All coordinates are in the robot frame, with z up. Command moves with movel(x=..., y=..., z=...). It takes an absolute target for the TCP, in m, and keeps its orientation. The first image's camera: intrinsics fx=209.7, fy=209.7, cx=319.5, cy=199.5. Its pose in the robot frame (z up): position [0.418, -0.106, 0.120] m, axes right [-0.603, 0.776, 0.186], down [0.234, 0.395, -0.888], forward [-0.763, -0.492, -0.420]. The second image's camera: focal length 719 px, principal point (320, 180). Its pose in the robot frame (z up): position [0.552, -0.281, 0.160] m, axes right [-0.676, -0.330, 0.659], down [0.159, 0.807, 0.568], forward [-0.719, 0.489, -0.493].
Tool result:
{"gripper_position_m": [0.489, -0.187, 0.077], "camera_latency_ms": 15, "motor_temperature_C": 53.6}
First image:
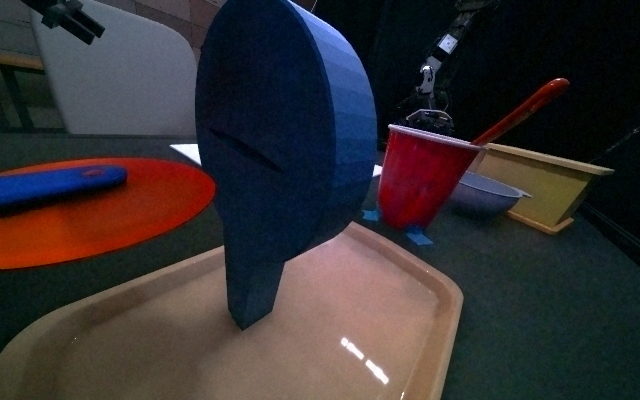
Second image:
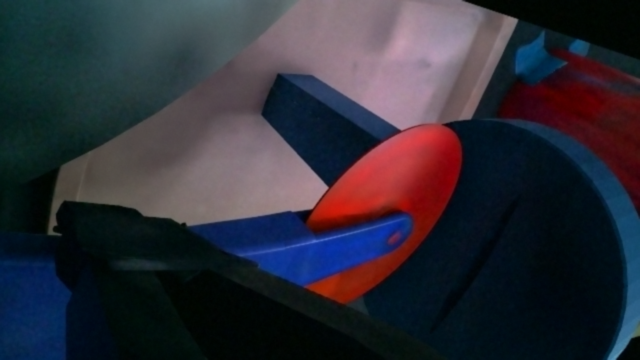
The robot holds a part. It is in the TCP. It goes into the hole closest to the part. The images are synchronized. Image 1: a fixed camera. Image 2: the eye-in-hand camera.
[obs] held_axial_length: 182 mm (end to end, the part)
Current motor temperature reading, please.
53.6 C

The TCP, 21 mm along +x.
movel(x=0.510, y=-0.187, z=0.077)

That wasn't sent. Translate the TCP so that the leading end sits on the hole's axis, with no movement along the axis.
movel(x=0.490, y=-0.177, z=0.091)
